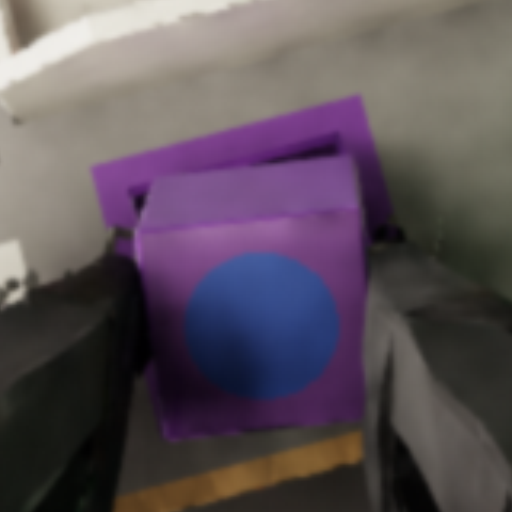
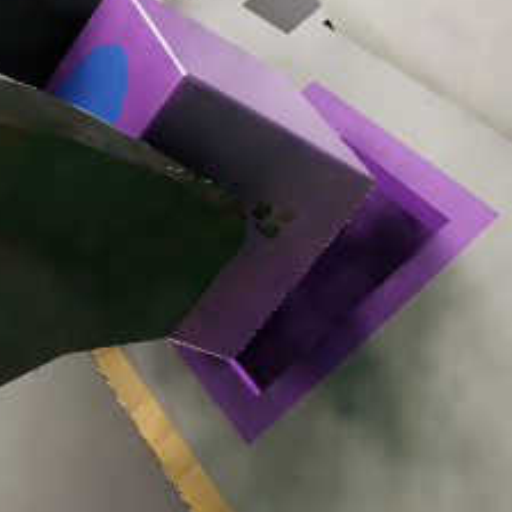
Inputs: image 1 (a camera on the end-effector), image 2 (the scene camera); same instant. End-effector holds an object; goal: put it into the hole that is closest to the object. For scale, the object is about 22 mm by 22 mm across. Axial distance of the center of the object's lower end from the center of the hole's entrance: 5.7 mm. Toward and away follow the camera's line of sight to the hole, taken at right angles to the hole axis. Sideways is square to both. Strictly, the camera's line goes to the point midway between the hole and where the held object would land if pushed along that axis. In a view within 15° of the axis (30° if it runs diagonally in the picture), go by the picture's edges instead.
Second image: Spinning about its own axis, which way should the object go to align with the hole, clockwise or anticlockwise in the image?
It should go anticlockwise.
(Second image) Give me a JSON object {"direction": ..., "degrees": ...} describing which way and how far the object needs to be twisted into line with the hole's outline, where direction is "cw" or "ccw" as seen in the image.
{"direction": "ccw", "degrees": 7}
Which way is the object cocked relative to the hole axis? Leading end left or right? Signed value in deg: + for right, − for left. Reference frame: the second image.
21
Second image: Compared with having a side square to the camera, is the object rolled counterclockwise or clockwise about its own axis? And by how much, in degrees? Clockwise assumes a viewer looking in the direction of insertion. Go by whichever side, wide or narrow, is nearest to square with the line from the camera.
clockwise, 20 deg
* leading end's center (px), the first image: (265, 261)
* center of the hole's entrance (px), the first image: (261, 265)
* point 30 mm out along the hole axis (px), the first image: (263, 238)
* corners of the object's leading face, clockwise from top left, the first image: (152, 176), (354, 152), (375, 344), (179, 366)
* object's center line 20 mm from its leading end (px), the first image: (261, 320)
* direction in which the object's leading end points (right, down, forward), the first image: [0.03, -0.25, 0.97]
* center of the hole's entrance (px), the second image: (284, 239)
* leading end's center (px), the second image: (261, 211)
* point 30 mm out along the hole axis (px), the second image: (131, 39)
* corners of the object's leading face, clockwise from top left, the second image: (286, 74), (382, 184), (234, 364), (168, 232)
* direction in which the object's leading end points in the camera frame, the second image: [0.71, 0.30, 0.63]
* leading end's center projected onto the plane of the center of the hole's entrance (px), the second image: (285, 242)
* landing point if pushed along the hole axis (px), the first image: (264, 265)
